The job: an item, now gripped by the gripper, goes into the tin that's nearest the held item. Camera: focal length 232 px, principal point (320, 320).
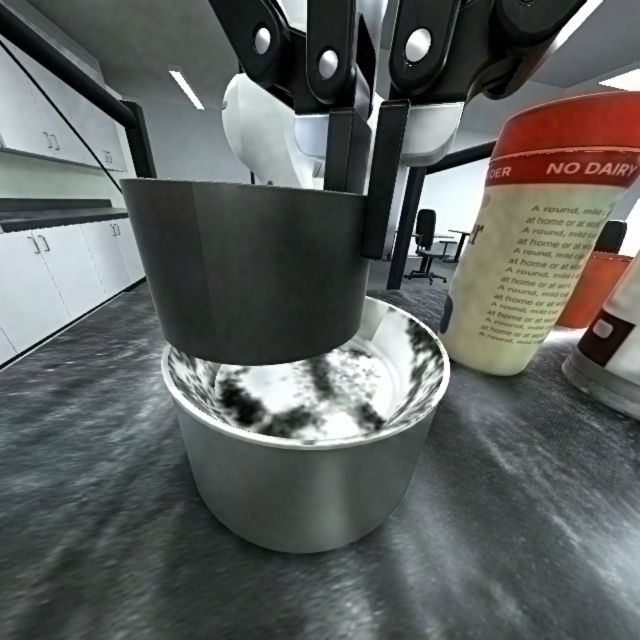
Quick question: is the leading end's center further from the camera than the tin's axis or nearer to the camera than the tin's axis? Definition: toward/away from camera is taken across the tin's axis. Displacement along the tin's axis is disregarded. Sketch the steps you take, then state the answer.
Leading end at (269, 308), tin at (310, 328)
Gap along the axis ≈ 6.4 mm
Pushed straight in, it lands at (269, 320)
Its miss has a component of 7.9 px further from the camera
Scale that way ≈ 0.98 px/mm
Offset = 7.9 / 0.98 = 8.1 mm
=> further

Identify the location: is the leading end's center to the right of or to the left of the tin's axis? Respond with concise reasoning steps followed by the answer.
Leading end at (269, 308), tin at (310, 328)
Gap along the axis ≈ 6.4 mm
Pushed straight in, it lands at (269, 320)
Its miss has a component of 40.7 px to the left
Scale that way ≈ 2.11 px/mm
Offset = 40.7 / 2.11 = 19.3 mm
=> left

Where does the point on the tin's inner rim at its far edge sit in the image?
(303, 288)

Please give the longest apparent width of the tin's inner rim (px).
274 px

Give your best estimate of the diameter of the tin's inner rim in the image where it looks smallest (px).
148 px

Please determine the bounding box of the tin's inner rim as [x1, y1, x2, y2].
[169, 288, 442, 437]

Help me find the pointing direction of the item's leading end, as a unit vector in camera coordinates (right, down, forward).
[-0.05, 0.89, 0.45]

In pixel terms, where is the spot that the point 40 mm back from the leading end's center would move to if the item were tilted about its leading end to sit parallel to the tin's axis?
(265, 216)
